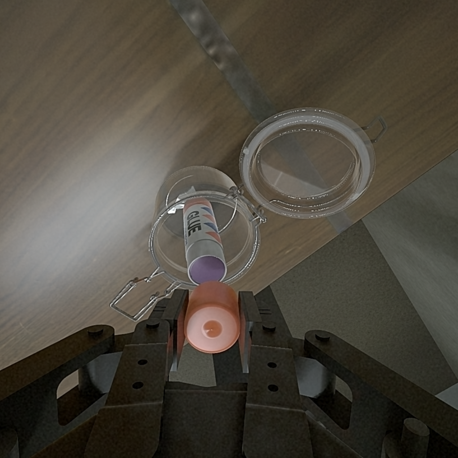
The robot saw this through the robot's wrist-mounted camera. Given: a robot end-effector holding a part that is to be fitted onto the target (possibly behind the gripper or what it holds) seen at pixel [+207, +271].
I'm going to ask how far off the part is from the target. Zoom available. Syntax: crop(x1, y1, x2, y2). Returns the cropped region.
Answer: crop(130, 240, 270, 380)
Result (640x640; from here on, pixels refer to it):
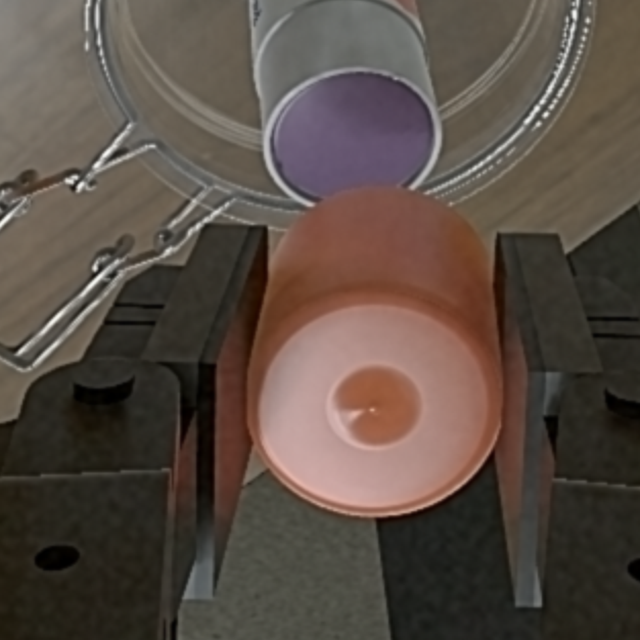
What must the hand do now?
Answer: Tilt the part's rear end 6° right and 15° farther from the camera, pivoting on its leading end. Then guide it straight on.
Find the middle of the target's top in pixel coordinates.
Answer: [353, 142]
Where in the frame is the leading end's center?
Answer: [381, 290]
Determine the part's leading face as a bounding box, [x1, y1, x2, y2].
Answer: [267, 184, 494, 392]
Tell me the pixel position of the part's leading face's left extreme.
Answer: [268, 305]
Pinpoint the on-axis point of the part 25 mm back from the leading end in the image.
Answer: [374, 408]
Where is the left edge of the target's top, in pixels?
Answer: [263, 158]
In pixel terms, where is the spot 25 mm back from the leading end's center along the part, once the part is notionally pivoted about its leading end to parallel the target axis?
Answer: [408, 456]
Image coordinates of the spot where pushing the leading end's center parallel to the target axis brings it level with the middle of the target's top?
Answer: [356, 141]
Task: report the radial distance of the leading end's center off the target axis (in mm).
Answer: 0.5 mm
